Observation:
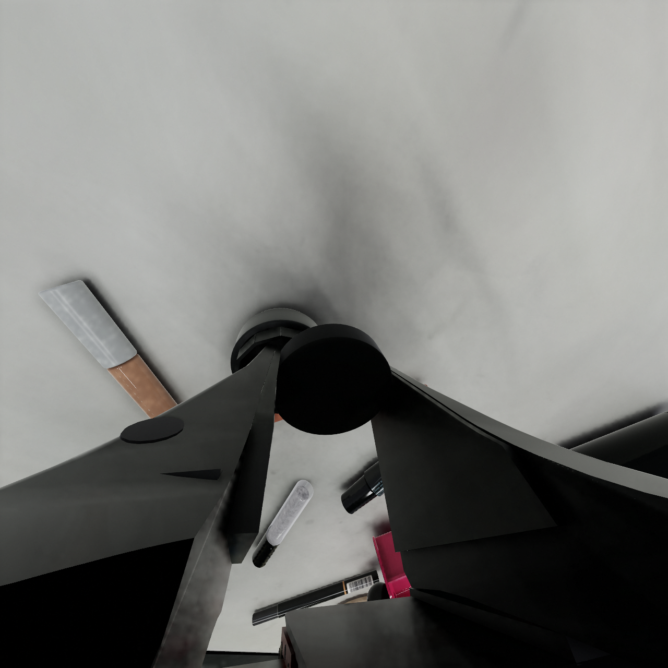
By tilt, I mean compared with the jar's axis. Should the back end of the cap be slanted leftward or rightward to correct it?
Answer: It should be slanted rightward.

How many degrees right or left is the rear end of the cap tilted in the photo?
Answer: 4° left.

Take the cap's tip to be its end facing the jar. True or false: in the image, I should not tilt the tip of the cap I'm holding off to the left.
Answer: False

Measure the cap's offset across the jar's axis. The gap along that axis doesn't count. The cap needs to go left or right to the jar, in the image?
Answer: Left

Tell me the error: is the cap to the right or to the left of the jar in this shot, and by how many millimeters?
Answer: To the right, 21 millimeters

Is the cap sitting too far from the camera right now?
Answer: No

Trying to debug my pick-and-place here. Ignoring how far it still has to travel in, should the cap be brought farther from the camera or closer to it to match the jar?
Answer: Farther
